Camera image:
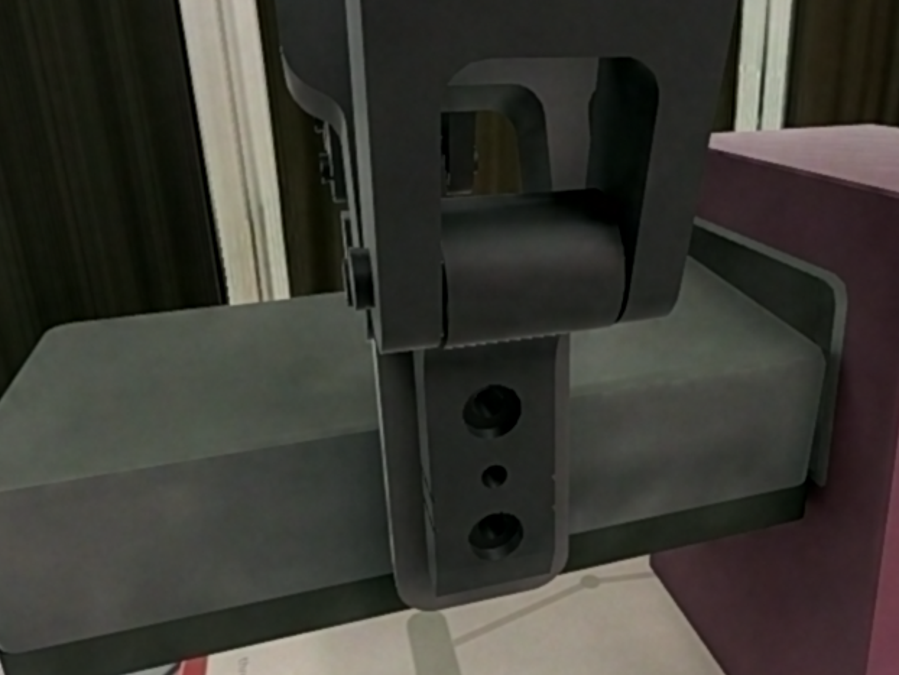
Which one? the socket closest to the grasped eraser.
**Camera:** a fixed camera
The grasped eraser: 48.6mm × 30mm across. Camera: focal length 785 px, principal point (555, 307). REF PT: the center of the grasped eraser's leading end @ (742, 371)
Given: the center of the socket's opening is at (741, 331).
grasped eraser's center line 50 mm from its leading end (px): (464, 417)
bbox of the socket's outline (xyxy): [677, 218, 837, 475]
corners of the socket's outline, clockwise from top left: (682, 218), (837, 285), (818, 475), (677, 361)
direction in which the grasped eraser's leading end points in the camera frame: [0.95, -0.13, 0.28]
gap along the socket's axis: 1.4 mm
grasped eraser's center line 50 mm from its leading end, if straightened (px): (464, 413)
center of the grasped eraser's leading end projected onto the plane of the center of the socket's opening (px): (750, 369)
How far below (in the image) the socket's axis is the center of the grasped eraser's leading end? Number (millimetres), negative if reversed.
+7.0
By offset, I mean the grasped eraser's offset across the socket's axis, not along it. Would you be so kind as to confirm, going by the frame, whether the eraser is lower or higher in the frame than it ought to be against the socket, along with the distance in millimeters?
Lower, 7.0 mm
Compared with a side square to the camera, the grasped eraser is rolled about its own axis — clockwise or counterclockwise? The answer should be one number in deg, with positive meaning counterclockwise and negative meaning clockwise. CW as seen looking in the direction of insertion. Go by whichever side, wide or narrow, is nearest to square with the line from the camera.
-31
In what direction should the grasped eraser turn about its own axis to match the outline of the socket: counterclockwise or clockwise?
counterclockwise
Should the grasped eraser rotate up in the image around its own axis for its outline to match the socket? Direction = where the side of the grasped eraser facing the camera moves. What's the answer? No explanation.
yes
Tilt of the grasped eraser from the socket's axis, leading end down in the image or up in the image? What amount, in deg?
up, 1°
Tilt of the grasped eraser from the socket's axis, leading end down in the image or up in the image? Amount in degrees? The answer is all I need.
up, 1°
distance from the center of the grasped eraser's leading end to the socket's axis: 7.1 mm
